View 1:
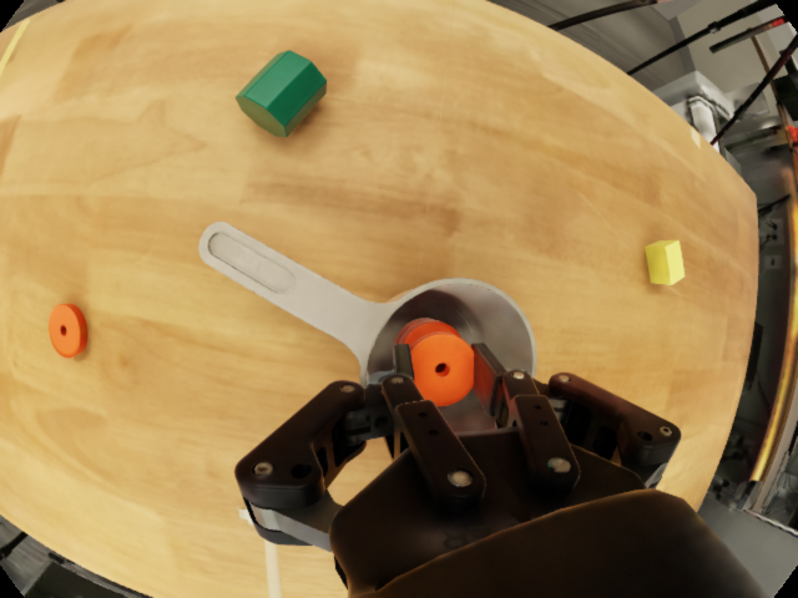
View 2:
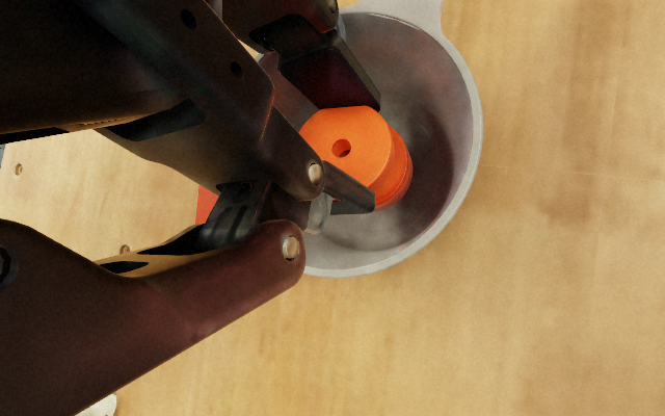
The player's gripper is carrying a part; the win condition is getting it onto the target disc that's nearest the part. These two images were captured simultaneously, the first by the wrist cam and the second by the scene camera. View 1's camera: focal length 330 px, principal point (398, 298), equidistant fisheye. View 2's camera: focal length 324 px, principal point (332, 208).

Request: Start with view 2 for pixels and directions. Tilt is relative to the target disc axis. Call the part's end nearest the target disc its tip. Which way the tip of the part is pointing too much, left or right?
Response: It points too much to the left.
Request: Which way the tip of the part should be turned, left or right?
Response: It should be turned to the right.
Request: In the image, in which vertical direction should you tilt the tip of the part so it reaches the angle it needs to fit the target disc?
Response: Up
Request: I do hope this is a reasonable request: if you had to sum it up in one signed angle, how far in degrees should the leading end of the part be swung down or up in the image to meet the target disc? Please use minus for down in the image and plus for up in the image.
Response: +8°
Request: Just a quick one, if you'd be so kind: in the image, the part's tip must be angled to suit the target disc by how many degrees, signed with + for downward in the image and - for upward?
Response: -8°
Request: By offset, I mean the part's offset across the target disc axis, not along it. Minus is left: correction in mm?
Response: 4.1 mm
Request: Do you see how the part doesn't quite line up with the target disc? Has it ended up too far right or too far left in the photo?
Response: It's ended up too far left.
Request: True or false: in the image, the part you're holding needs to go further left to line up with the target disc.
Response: False
